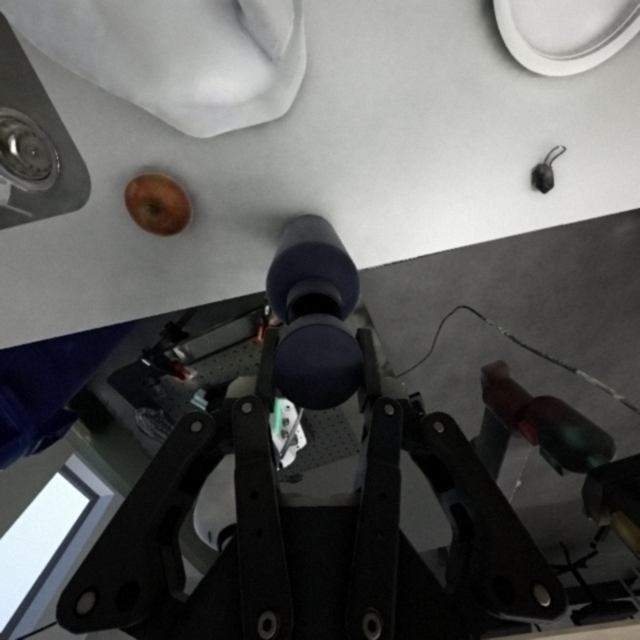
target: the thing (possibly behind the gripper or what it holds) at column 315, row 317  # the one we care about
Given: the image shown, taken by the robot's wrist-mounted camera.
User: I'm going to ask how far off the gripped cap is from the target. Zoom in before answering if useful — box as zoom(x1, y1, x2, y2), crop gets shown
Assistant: zoom(190, 210, 350, 370)
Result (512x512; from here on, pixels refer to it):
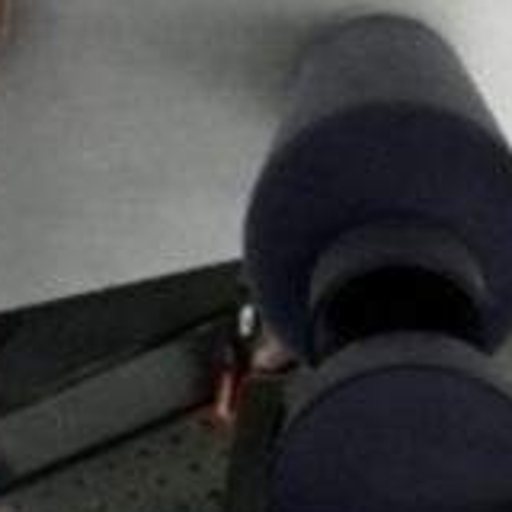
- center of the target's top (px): [400, 342]
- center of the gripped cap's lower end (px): [407, 449]
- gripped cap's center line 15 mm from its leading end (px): [409, 480]
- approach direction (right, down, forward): [-0.05, -0.47, 0.88]
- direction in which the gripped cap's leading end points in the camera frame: [-0.03, -0.21, 0.98]
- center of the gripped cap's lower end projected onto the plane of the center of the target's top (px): [403, 381]
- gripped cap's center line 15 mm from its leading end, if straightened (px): [411, 504]
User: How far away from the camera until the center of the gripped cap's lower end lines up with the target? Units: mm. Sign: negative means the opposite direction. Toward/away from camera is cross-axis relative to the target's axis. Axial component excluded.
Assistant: -8.6
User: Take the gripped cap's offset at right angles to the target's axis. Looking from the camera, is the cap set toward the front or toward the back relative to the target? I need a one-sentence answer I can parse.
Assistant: It is set toward the back.
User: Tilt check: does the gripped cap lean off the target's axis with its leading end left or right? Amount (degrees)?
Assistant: 0 deg
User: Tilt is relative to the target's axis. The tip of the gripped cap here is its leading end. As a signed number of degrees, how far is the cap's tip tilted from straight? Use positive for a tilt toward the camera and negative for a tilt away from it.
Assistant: -16°
